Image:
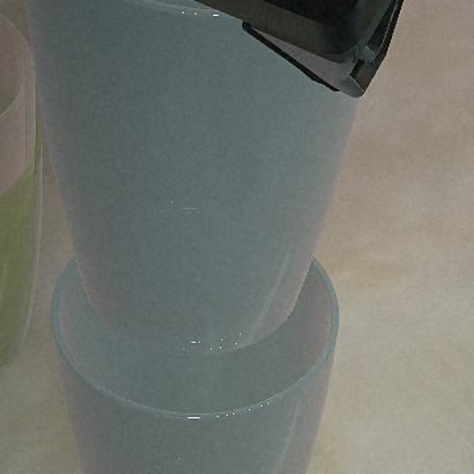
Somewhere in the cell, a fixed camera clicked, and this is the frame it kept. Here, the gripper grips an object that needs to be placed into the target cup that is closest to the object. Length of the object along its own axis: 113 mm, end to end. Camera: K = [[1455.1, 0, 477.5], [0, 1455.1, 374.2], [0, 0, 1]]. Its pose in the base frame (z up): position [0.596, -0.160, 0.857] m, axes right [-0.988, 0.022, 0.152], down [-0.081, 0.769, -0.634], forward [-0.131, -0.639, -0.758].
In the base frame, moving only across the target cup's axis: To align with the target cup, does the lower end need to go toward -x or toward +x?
-x
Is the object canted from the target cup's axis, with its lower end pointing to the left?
yes
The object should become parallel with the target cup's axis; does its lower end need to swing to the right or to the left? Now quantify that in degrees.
right, 2°
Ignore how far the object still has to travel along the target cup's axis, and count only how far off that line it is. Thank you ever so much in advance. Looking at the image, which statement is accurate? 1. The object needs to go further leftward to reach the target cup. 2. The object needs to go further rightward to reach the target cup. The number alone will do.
2
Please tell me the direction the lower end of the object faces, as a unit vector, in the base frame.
[0.02, 0.05, -1.00]
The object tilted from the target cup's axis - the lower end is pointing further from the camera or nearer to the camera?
nearer
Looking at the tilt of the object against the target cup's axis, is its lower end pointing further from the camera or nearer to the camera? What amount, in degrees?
nearer, 2°
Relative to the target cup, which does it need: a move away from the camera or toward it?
away
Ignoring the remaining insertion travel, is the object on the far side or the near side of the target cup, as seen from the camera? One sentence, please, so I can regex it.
It is on the near side.
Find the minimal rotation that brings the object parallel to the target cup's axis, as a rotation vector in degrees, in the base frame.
[-3, 1, 0]
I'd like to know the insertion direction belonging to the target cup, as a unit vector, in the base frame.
[0.00, 0.00, -1.00]
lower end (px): [192, 279]
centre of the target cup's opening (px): [197, 306]
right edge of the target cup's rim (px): [332, 308]
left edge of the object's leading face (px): [82, 275]
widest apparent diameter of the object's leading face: 216 px
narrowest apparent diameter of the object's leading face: 149 px
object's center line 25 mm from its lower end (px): [195, 211]
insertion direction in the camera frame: [-0.15, 0.63, 0.76]
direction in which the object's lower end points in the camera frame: [-0.17, 0.67, 0.73]
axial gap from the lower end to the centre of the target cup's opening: 15 mm
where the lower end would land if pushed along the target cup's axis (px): [192, 316]
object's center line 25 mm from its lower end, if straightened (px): [192, 214]
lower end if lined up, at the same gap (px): [198, 269]
